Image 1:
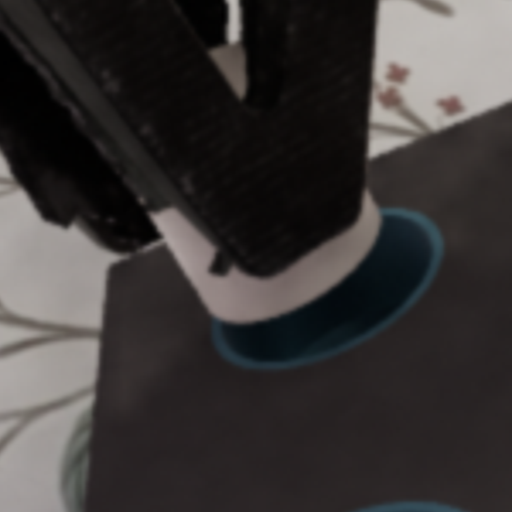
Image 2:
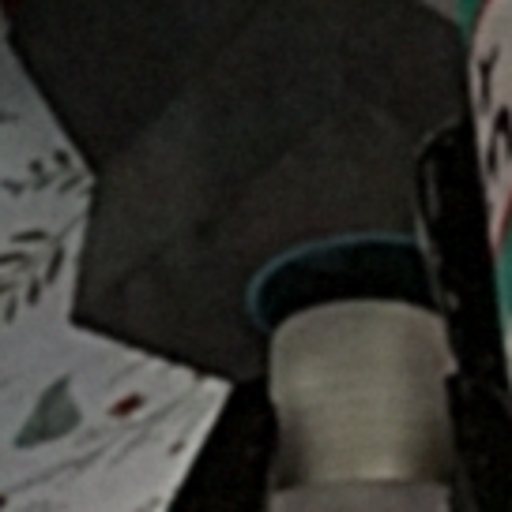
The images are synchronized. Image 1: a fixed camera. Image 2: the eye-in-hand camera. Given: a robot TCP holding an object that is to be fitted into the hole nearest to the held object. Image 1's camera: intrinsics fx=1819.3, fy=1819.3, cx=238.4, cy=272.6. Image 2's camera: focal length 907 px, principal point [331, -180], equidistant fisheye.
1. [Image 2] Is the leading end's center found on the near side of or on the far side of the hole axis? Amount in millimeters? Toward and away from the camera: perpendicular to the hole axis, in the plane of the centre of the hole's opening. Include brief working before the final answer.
Image 2: leading end at [363, 343], hole at [361, 300]
Image 1: leading end at [292, 259], hole at [325, 285]
Let g be the gap along the axis, d the offset away from image 2's camera, and s the offset to the right in image 2
s ≈ -0.3 mm
In image 2 it looks 5.0 mm out along the axis: 0.84 g + 0.54 d = 5.0
In image 1 it looks -1.7 mm across the axis (right is positive): -0.85 d + 0.53 s = -1.7
Solving: g = 4.8 mm, d = 1.8 mm
So: 1.8 mm to the far side

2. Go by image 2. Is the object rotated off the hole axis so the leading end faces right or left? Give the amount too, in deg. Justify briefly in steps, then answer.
Leading end at [363, 343]
20 mm back along its center line: [365, 506]
If it were straight, that would be at [378, 504]
The difference has a component of 12.7 px left
At about 10.32 px/mm, that's 12.7 / 10.32 = 1.2 mm
Its tail end leans asin(1.2 / 20) = 3° that way, so its leading end points right
So: 3° right
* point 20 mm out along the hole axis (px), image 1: [243, 127]
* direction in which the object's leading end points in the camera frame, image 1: [0.47, 0.77, 0.44]
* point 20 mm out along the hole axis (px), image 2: [376, 456]
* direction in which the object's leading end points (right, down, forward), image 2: [0.01, -0.47, 0.88]
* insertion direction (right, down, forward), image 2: [-0.05, -0.45, 0.89]
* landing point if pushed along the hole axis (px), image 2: [359, 308]
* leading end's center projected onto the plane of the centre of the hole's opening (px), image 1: [312, 296]

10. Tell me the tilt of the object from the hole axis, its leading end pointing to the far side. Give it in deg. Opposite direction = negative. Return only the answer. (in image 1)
-2
